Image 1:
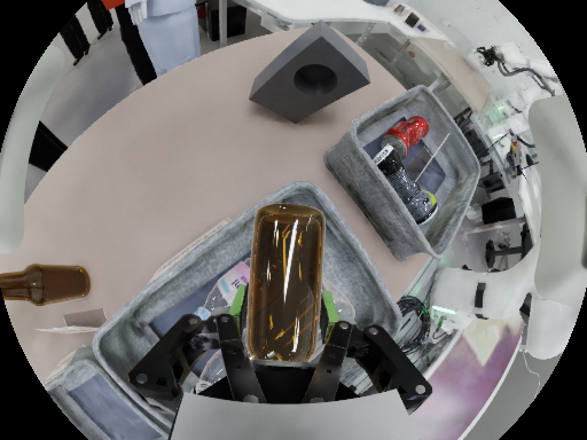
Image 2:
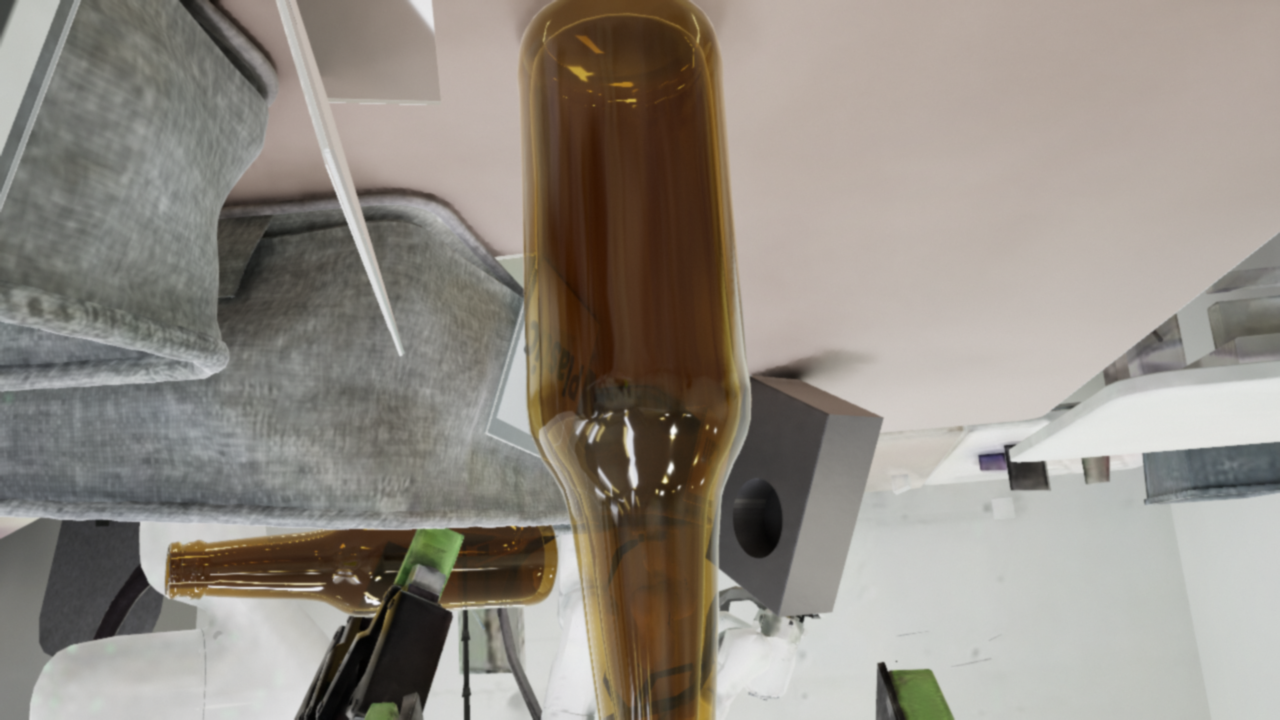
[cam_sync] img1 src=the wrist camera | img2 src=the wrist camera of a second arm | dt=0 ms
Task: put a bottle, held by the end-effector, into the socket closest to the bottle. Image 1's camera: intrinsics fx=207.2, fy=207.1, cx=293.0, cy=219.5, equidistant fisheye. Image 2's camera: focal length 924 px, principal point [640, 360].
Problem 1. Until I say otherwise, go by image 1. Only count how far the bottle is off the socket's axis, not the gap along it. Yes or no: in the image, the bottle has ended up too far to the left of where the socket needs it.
Yes
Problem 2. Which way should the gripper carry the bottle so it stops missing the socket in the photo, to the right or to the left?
It should carry it to the right.
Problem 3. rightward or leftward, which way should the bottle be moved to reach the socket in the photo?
rightward
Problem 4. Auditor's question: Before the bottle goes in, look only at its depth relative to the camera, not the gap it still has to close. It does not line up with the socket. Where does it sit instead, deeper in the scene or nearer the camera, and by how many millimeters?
Nearer the camera, 26.0 mm
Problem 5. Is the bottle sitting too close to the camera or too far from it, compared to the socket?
Too close
